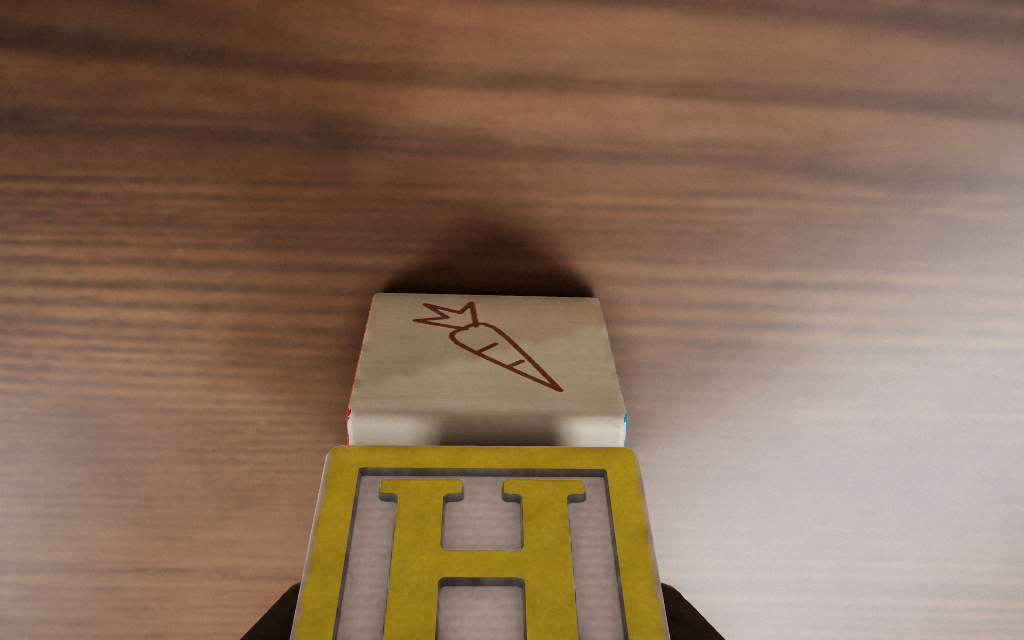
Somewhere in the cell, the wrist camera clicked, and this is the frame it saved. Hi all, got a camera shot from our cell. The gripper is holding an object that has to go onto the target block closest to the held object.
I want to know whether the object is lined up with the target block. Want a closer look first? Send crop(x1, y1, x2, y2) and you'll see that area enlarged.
crop(250, 140, 750, 640)
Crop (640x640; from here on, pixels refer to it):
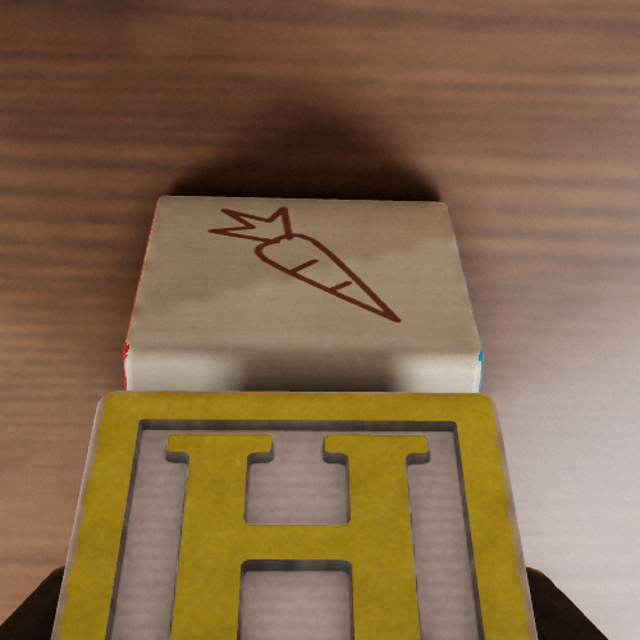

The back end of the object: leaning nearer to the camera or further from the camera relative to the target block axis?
further

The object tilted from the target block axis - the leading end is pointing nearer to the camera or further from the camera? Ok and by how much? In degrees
nearer, 9°

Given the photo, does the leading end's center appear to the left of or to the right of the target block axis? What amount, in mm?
0 mm

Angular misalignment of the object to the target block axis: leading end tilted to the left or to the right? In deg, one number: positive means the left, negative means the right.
-1

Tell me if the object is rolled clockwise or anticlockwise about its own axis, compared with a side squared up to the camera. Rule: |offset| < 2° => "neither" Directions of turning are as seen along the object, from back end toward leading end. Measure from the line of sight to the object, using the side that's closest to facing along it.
neither

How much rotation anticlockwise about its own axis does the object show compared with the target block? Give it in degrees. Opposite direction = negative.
1

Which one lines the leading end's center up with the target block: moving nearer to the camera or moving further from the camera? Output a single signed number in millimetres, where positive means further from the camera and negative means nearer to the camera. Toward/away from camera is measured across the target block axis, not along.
3

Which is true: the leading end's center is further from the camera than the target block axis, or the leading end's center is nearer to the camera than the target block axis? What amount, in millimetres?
nearer, 3 mm
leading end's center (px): (297, 524)
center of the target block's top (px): (300, 495)
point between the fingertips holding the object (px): (296, 637)
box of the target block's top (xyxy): [119, 347, 487, 625]
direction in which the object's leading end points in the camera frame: [-0.02, -0.58, 0.81]
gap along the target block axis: 7 mm
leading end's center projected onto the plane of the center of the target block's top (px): (297, 469)
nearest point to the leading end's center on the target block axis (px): (300, 551)
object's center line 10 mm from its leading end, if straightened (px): (297, 613)
